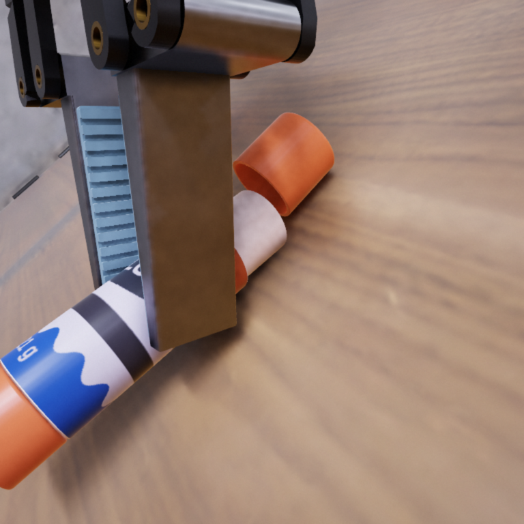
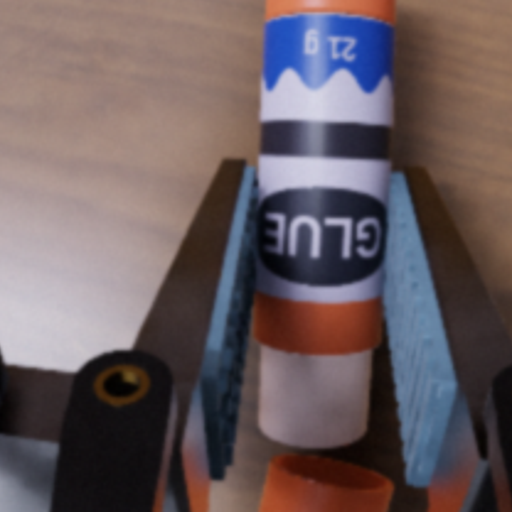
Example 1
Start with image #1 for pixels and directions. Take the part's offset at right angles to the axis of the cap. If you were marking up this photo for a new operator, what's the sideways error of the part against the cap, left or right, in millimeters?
Right, 7.0 mm
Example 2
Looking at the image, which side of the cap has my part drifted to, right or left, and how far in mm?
Right, 7.0 mm
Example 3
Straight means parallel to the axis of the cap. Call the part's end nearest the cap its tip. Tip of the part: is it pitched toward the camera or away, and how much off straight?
Away, 16°
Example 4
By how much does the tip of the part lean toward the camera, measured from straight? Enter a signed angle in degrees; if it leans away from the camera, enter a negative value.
-16°
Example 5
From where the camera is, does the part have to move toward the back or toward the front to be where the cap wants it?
back
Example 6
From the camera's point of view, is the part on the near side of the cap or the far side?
The near side.
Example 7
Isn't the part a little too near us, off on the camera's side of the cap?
Yes
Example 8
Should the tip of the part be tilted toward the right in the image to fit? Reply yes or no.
no
